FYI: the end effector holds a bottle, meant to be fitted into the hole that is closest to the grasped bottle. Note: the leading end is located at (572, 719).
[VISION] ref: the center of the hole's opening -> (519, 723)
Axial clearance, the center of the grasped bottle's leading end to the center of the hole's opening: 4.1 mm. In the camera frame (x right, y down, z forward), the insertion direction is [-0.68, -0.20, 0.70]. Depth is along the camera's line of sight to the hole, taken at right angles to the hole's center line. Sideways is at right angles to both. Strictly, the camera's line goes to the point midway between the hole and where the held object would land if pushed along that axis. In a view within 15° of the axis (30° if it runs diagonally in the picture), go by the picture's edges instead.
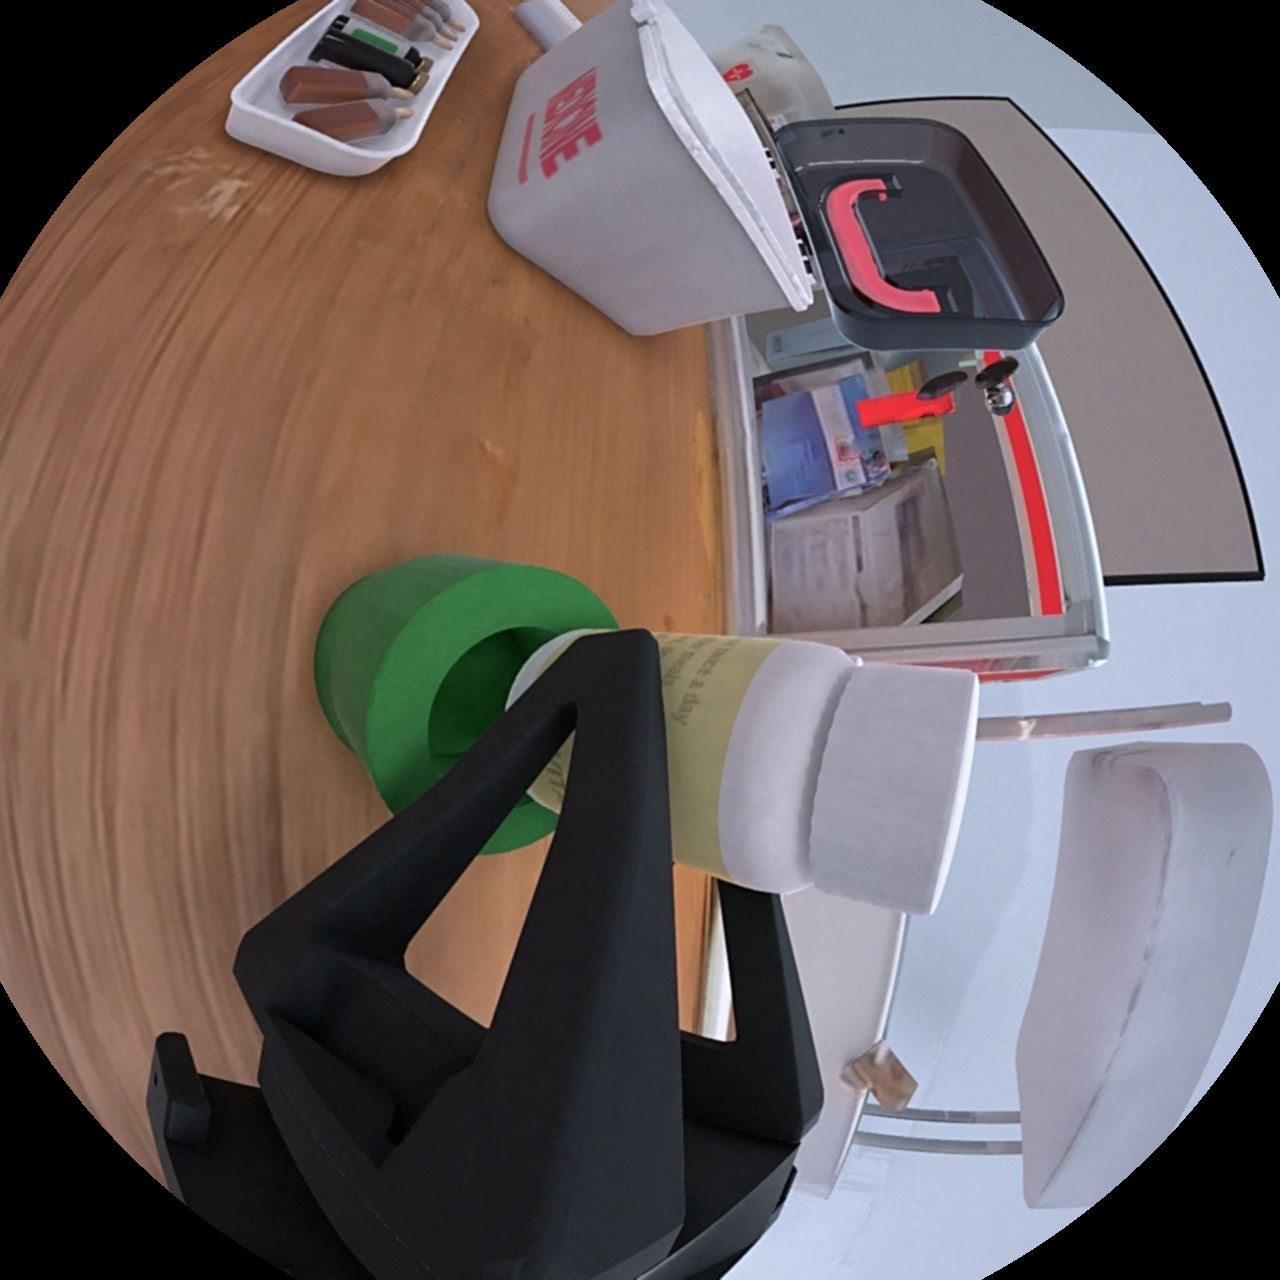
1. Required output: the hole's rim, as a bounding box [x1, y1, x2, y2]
[427, 626, 595, 810]
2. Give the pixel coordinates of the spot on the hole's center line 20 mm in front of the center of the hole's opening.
(577, 760)
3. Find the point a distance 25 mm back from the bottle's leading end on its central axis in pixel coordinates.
(666, 741)
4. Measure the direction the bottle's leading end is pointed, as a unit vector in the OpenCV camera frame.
[-0.75, -0.05, 0.66]
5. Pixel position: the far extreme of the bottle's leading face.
(621, 749)
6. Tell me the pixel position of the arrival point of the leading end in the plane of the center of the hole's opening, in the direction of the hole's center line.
(560, 713)
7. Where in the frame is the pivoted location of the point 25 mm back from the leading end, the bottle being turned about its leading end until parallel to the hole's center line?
(656, 763)
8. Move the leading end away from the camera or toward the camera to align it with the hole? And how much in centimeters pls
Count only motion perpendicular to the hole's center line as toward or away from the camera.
0.8 cm toward
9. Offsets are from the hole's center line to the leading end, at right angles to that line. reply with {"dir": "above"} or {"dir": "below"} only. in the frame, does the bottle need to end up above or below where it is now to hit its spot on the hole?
{"dir": "below"}
